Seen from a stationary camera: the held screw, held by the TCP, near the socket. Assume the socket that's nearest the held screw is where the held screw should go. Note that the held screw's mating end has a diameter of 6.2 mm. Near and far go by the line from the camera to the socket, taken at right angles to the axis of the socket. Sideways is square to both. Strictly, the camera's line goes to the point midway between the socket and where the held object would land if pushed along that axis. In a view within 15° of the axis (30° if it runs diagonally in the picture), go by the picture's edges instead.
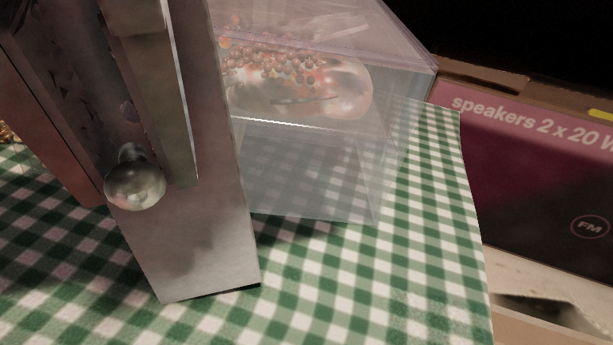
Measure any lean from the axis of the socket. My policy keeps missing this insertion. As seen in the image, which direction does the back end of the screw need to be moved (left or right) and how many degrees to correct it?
Left, 10 degrees
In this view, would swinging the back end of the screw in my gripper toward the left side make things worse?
No
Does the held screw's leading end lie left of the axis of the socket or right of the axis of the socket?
right
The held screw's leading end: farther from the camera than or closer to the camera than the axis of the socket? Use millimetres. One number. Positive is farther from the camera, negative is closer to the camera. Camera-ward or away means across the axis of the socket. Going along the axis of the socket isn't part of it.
2.6
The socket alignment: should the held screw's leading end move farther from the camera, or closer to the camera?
closer
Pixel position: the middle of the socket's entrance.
x=134, y=111
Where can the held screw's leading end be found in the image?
x=132, y=153
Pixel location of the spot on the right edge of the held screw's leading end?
x=146, y=155
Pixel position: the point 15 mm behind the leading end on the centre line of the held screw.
x=136, y=193
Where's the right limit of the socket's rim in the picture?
x=148, y=115
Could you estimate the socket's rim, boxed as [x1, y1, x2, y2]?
[120, 99, 149, 122]
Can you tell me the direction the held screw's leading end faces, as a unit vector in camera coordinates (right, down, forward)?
[-0.40, -0.59, 0.70]
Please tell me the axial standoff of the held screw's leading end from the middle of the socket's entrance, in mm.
14.8 mm
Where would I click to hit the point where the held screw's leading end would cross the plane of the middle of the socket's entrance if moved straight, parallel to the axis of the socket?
x=140, y=121
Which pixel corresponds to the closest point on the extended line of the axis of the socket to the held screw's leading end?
x=126, y=142
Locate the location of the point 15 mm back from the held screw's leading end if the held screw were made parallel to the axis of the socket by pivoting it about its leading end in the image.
x=122, y=194
